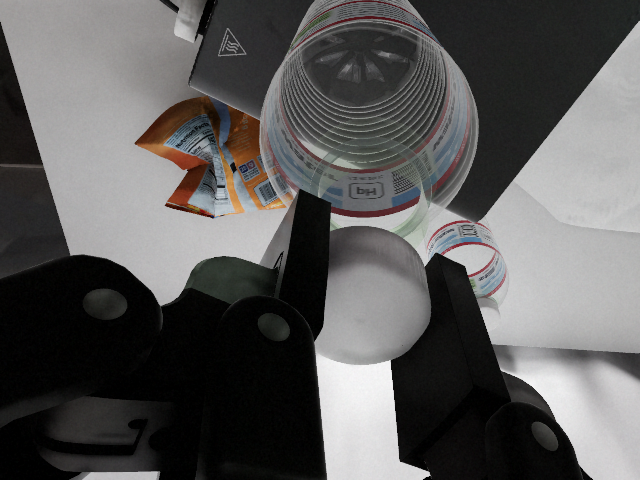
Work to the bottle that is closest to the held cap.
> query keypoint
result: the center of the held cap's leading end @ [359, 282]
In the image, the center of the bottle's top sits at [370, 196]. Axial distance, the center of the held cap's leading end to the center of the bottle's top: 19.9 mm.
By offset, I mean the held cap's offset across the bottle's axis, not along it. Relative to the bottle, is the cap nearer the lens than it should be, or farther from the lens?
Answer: Farther
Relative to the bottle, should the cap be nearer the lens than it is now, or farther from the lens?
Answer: Nearer
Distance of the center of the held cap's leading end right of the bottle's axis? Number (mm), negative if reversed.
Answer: -2.8
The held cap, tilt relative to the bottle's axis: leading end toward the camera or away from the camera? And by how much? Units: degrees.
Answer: 0 deg
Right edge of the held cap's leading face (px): [426, 280]
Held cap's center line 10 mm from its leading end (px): [360, 314]
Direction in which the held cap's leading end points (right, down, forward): [0.05, -0.54, 0.84]
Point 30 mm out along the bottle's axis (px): [374, 274]
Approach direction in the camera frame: [0.06, -0.54, 0.84]
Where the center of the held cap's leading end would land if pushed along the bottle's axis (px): [358, 231]
